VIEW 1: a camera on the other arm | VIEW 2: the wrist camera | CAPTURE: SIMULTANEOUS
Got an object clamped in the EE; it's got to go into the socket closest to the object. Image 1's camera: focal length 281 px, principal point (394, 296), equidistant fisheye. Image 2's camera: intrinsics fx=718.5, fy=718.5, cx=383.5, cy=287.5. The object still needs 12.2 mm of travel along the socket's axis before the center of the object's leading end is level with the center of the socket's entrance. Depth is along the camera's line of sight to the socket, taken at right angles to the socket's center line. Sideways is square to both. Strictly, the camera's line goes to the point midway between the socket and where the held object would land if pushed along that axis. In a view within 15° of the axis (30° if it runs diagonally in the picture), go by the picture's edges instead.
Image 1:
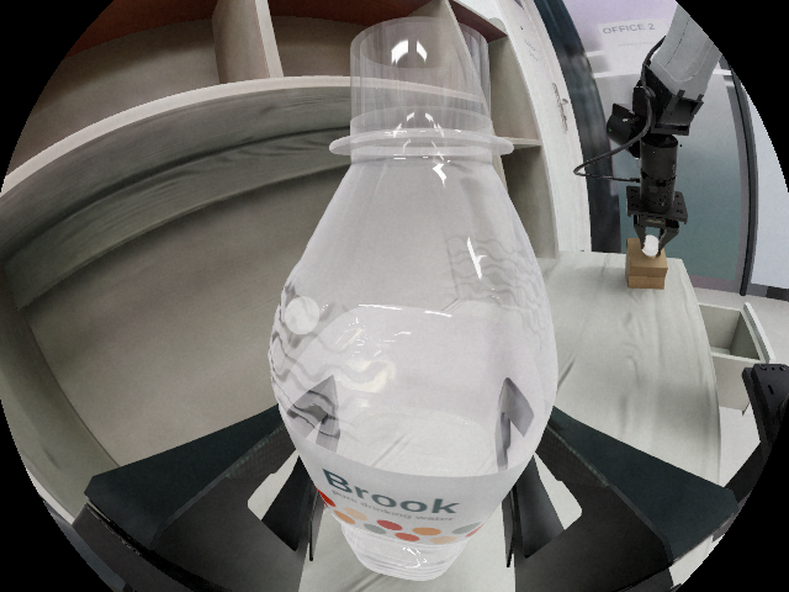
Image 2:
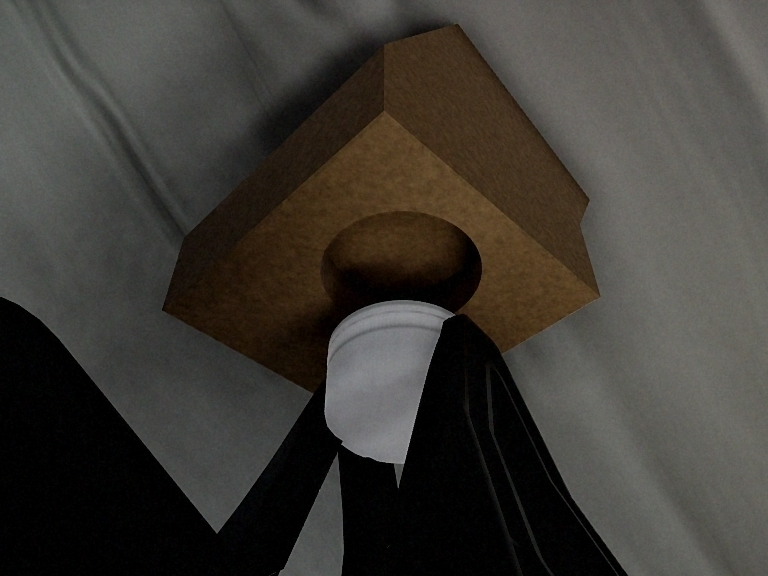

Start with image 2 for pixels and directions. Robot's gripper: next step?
Move the object 11.7 mm toward the viewer. Then slide it straight in.
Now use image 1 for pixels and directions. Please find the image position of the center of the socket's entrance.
(652, 250)
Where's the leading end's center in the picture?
(649, 249)
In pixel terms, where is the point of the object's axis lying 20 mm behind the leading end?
(651, 241)
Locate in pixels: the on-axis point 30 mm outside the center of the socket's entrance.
(654, 238)
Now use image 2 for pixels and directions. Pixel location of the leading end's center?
(401, 349)
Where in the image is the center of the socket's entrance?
(400, 273)
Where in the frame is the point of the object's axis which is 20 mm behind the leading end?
(403, 425)
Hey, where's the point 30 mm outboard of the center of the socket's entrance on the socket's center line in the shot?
(402, 381)
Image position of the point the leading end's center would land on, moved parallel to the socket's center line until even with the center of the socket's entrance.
(400, 309)
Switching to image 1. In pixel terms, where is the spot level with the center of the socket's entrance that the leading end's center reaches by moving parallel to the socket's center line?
(648, 254)
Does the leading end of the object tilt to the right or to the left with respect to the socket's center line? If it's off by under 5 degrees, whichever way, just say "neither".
neither
